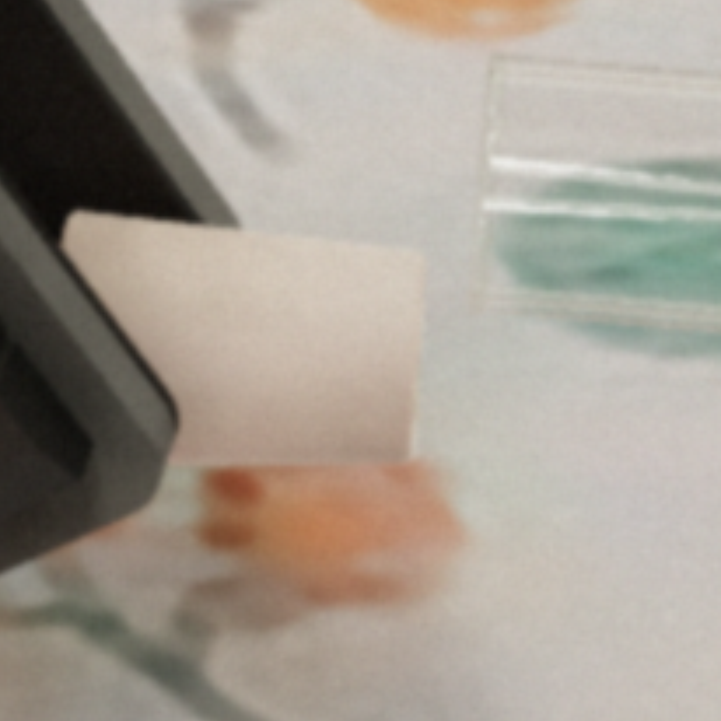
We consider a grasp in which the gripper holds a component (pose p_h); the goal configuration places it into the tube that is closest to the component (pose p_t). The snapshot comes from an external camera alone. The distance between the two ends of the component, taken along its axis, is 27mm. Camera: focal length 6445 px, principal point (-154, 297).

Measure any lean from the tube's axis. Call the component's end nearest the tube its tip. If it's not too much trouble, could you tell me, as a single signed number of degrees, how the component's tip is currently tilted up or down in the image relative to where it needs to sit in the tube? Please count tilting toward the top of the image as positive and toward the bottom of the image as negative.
+1.8°
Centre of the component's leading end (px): (419, 357)
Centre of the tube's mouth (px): (478, 182)
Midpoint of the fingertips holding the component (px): (55, 351)
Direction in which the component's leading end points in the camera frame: [0.99, 0.05, -0.11]
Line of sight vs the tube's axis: 89.3°
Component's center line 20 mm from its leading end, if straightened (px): (154, 335)
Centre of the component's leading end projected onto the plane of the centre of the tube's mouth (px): (464, 361)
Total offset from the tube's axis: 13.5 mm
